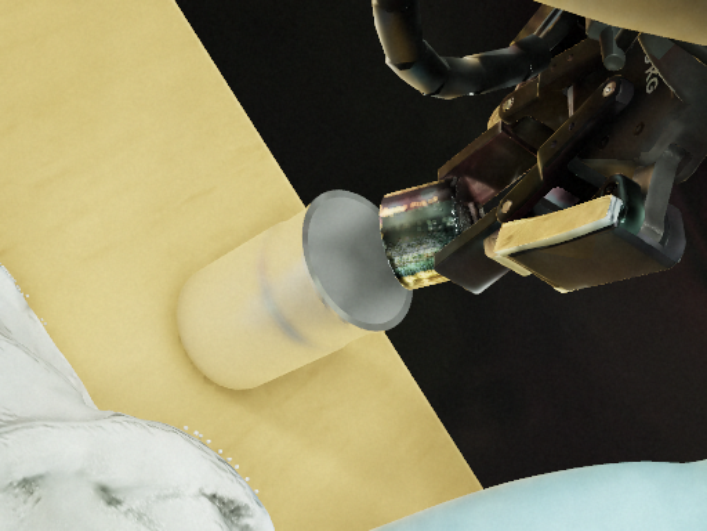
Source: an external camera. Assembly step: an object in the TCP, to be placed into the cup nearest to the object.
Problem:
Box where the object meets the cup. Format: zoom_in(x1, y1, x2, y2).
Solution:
zoom_in(270, 90, 530, 350)
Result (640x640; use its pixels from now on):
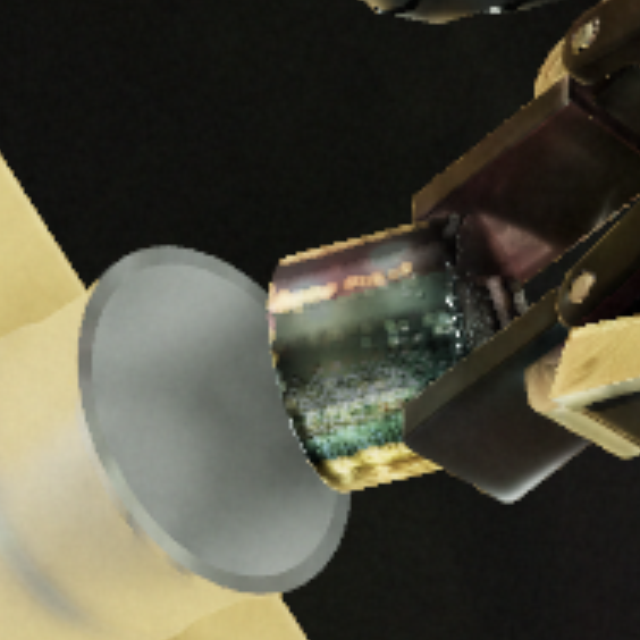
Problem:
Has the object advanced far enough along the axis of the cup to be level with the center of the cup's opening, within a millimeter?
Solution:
No
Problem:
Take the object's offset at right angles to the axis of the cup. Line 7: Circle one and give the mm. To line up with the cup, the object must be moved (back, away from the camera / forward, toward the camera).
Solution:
Forward, toward the camera, 7.3 mm
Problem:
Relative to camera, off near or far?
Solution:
Far
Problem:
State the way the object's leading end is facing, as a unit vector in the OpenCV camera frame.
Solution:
[-0.90, 0.23, 0.36]
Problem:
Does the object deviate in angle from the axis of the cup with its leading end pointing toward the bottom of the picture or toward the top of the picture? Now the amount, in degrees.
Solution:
Up, 12 deg
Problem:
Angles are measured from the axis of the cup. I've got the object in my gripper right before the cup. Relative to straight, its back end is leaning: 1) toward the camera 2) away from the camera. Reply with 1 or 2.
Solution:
2
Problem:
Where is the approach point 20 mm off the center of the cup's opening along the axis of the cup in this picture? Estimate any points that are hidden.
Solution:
[304, 372]
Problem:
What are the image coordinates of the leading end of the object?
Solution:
[314, 374]
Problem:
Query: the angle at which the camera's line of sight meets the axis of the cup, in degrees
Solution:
50 deg
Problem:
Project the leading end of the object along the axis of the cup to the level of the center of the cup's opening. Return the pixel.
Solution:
[245, 411]
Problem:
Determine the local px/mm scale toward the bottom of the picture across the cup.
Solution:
6.5
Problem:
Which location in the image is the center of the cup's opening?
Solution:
[215, 419]
